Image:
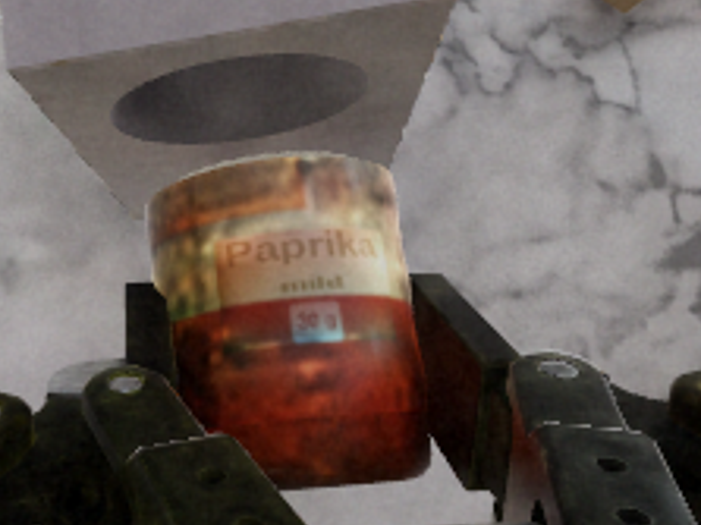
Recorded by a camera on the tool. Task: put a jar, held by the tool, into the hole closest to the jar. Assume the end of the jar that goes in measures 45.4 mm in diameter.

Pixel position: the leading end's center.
(265, 183)

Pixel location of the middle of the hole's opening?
(238, 104)

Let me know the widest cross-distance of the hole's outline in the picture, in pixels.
261 px

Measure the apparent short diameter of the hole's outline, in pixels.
83 px

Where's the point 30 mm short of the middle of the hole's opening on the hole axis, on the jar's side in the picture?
(259, 268)

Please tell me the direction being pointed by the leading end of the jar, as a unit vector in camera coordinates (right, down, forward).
[-0.08, -0.96, 0.26]

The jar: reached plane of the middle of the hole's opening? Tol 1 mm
no

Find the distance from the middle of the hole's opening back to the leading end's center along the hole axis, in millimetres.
13 mm

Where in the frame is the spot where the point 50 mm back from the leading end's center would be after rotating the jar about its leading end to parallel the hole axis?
(302, 459)

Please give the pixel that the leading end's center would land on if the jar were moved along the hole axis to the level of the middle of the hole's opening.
(256, 114)

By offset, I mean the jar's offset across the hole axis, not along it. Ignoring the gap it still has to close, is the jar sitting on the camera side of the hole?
No

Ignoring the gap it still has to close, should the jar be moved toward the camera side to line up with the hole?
Yes

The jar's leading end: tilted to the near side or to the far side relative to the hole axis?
far side
